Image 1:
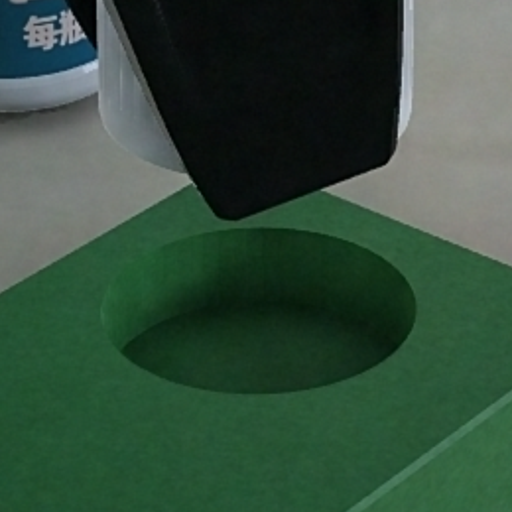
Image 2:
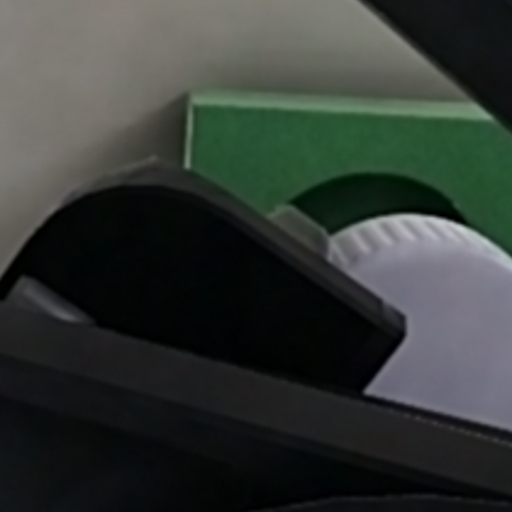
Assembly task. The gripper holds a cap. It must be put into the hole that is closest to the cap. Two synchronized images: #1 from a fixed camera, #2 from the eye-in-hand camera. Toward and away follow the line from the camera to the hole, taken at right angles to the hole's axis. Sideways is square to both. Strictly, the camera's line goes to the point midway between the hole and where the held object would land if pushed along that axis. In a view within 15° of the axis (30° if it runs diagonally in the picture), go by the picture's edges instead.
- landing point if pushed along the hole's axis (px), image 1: (258, 308)
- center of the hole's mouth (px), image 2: (369, 302)
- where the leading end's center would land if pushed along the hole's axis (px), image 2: (370, 305)
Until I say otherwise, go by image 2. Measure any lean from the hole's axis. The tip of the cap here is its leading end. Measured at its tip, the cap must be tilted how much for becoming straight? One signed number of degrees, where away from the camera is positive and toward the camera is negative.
-2°
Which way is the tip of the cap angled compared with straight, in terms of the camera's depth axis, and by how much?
Away from the camera, 2°
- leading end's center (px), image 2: (402, 356)
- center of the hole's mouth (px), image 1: (259, 306)
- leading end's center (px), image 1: (255, 111)
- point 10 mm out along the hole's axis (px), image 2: (380, 320)
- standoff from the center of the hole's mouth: 26.7 mm
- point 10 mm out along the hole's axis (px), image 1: (258, 234)
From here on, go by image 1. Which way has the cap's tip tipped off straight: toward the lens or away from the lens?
Toward the lens, by 2°.
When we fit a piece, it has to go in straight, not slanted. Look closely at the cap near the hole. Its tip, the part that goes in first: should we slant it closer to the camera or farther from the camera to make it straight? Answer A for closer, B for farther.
B
